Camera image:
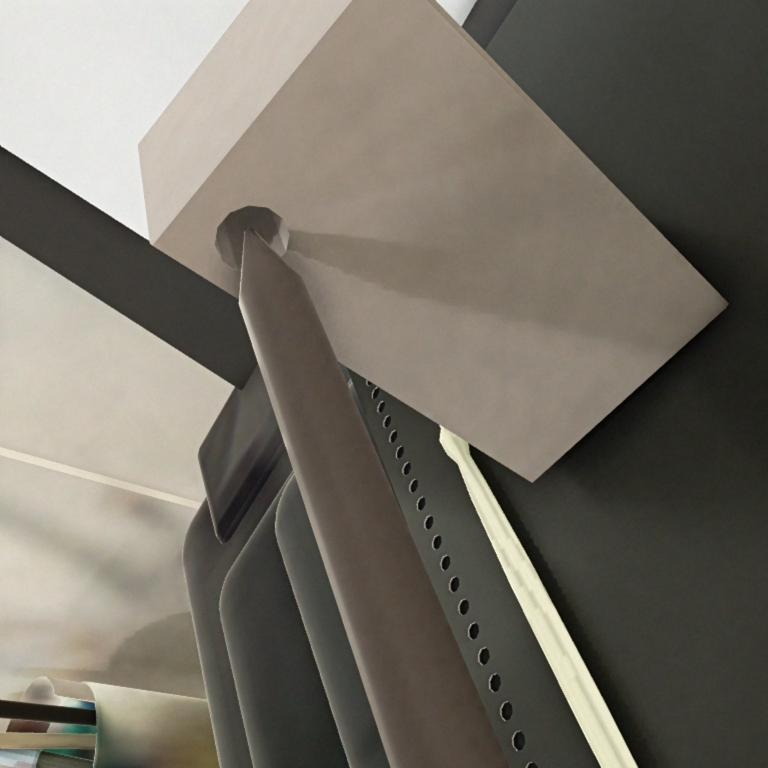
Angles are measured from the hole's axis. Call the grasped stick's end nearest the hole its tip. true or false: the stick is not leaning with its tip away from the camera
true
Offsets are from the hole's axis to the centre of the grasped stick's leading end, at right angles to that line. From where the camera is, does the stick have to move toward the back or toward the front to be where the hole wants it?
back
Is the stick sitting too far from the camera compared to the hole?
No
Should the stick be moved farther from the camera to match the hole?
Yes
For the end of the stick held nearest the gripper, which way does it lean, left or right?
right
